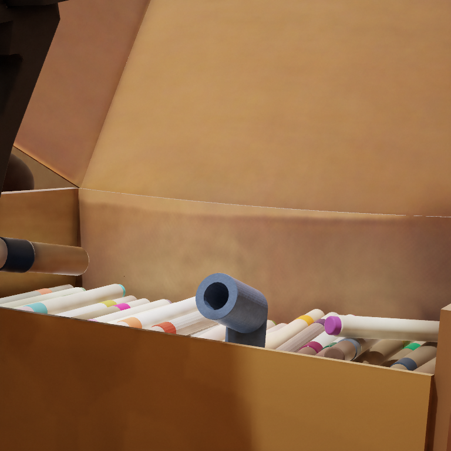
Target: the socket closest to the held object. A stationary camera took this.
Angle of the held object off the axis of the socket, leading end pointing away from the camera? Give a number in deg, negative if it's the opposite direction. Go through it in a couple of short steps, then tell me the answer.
Leading end at (79, 261)
30 mm back along its center line: (14, 255)
If it were straight, that would be at (26, 238)
The difference has a component of 4.8 px further from the camera
At about 2.39 px/mm, that's 4.8 / 2.39 = 2.0 mm
Its rear end leans asin(2.0 / 30) = 4° that way, so its leading end points nearer to the camera
Answer: -4
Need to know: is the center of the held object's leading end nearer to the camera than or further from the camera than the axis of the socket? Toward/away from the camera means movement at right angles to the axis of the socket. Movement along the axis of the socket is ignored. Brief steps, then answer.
Leading end at (79, 261), socket at (216, 296)
Gap along the axis ≈ 87.1 mm
Pushed straight in, it lands at (202, 314)
Its miss has a component of 4.4 px further from the camera
Scale that way ≈ 2.12 px/mm
Offset = 4.4 / 2.12 = 2.1 mm
Answer: further
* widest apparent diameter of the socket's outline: 28 px
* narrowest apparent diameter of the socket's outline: 24 px
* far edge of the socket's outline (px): (204, 291)
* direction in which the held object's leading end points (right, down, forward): [0.59, 0.09, 0.80]
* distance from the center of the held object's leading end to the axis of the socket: 9.2 mm
